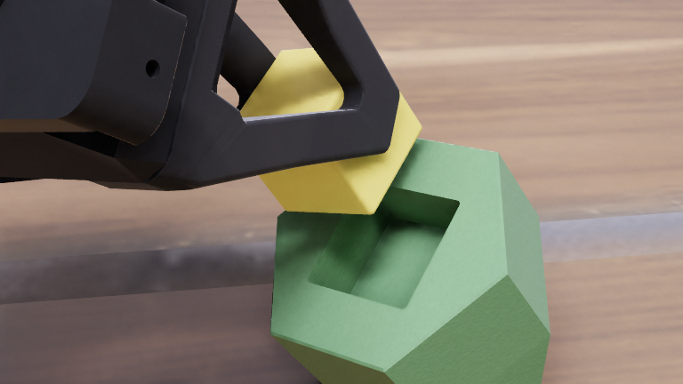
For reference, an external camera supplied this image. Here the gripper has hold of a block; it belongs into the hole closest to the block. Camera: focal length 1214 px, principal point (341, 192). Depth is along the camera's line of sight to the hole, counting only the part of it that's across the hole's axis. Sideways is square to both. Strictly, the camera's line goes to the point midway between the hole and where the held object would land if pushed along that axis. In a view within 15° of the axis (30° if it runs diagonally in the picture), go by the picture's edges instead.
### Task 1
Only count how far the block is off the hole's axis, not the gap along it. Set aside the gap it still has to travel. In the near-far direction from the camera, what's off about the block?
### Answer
It's too far from the camera.

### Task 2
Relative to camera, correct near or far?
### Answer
Near

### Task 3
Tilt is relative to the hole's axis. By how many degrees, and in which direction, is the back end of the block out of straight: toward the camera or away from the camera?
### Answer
9°, away from the camera

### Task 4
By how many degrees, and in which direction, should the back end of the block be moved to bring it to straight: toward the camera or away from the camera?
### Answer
9°, toward the camera

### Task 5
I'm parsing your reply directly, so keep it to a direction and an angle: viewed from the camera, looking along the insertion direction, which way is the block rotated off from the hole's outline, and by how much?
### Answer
counterclockwise 6°

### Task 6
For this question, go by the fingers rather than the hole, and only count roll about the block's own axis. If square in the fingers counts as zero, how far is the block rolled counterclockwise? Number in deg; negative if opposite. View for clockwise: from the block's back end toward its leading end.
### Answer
1
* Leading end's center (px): (354, 170)
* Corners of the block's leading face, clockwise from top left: (336, 129), (425, 127), (374, 216), (284, 212)
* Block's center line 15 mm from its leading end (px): (322, 124)
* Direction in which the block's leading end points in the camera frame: [0.48, 0.66, 0.58]
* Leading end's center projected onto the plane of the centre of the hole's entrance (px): (365, 184)
